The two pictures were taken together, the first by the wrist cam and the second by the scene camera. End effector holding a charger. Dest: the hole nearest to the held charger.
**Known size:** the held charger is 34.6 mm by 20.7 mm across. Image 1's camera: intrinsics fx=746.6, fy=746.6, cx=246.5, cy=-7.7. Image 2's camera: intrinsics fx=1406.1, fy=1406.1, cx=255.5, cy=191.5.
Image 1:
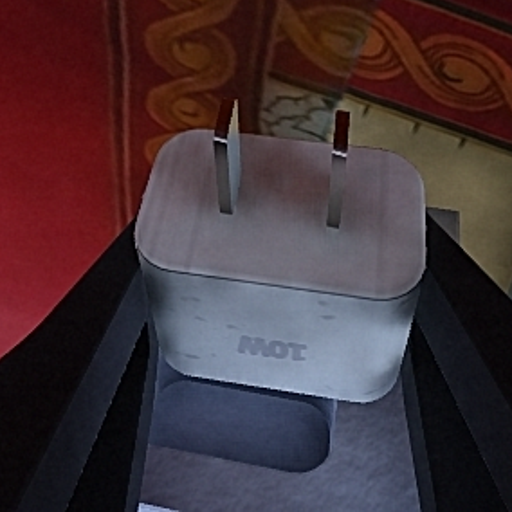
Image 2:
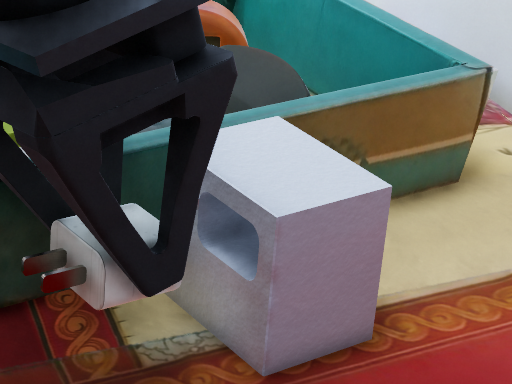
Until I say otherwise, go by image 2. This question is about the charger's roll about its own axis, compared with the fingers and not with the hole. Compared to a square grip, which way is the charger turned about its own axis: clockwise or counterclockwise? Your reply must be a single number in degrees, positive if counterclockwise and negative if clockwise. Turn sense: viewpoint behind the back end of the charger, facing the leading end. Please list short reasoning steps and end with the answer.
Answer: Across its leading end, its midline runs from (154, 272) to (157, 217)
Square in the fingers, that would run from (156, 274) to (155, 215)
So it's rolled about 8° clockwise
Final answer: -8
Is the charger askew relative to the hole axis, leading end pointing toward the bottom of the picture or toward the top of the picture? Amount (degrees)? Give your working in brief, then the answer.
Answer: Leading end at (155, 245)
30 mm back along its center line: (76, 264)
If it were straight, that would be at (76, 266)
The difference has a component of 1.7 px toward the top of the picture
At about 3.12 px/mm, that's 1.7 / 3.12 = 0.5 mm
Its back end leans asin(0.5 / 30) = 1° that way, so its leading end points toward the bottom of the picture
Final answer: down, 1 deg
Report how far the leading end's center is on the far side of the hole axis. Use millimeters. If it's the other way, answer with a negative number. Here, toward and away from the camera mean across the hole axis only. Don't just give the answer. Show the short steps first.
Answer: Image 2: leading end at (155, 245), hole at (227, 235)
Image 1: leading end at (281, 319), hole at (231, 387)
Let g be the gap along the axis, d the offset away from image 2's camera, and s the offset downward in image 2
s ≈ -3.2 mm
In image 2 it looks 23.8 mm out along the axis: 0.85 g + 0.53 d = 23.8
In image 1 it looks 8.1 mm across the axis (right is positive): 0.95 d - 0.31 s = 8.1
Solving: g = 23.3 mm, d = 7.5 mm
Final answer: 7.5
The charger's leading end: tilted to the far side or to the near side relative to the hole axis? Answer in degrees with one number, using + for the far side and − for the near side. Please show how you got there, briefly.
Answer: Leading end at (155, 245)
30 mm back along its center line: (76, 264)
If it were straight, that would be at (76, 266)
The difference has a component of 0.7 px to the near side
At about 1.37 px/mm, that's 0.7 / 1.37 = 0.5 mm
Its back end leans asin(0.5 / 30) = 1° that way, so its leading end points to the far side
Final answer: 1
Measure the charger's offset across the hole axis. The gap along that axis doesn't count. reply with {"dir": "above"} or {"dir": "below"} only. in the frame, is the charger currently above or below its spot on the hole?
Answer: {"dir": "above"}
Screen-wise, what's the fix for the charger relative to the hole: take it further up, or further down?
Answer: Take it further down on the screen.
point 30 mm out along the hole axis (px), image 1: (225, 297)
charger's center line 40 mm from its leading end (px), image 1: (282, 156)
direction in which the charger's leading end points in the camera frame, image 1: [0.03, 0.75, 0.66]
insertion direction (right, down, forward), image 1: [0.02, 0.77, 0.64]
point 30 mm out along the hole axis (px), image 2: (151, 256)
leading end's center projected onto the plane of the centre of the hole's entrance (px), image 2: (213, 229)
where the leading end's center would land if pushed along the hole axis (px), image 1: (279, 386)
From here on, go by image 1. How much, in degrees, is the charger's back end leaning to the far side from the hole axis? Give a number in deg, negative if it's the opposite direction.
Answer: -1
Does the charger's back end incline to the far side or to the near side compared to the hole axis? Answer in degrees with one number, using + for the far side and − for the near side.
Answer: -1
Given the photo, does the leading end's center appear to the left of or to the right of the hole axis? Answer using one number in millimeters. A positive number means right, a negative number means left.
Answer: 8.1
